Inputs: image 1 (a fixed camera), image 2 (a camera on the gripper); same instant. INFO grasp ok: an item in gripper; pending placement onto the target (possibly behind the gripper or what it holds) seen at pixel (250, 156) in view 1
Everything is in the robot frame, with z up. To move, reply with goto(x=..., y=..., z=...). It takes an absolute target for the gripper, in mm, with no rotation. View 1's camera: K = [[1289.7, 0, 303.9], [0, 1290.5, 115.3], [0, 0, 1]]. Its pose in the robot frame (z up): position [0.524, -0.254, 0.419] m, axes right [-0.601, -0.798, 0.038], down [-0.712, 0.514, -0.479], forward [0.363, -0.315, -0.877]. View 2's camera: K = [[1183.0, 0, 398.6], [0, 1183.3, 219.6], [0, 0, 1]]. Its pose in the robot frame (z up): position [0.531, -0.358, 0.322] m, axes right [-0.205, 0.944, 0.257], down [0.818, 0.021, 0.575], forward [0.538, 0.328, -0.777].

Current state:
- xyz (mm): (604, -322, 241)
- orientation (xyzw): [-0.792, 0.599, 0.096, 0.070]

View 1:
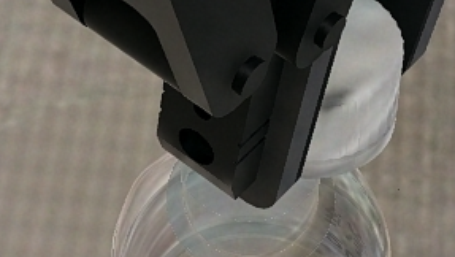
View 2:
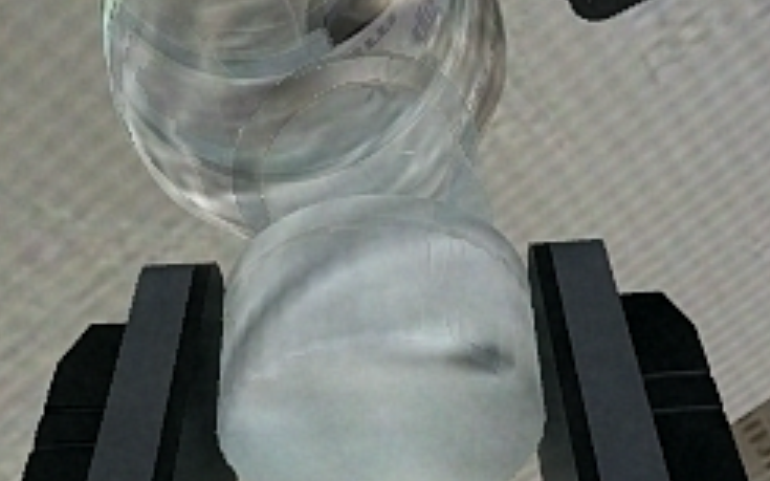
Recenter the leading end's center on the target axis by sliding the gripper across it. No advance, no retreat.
goto(x=609, y=-315, z=241)
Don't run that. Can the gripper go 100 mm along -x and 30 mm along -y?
goto(x=504, y=-352, z=241)
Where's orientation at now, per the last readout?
[-0.792, 0.599, 0.096, 0.070]
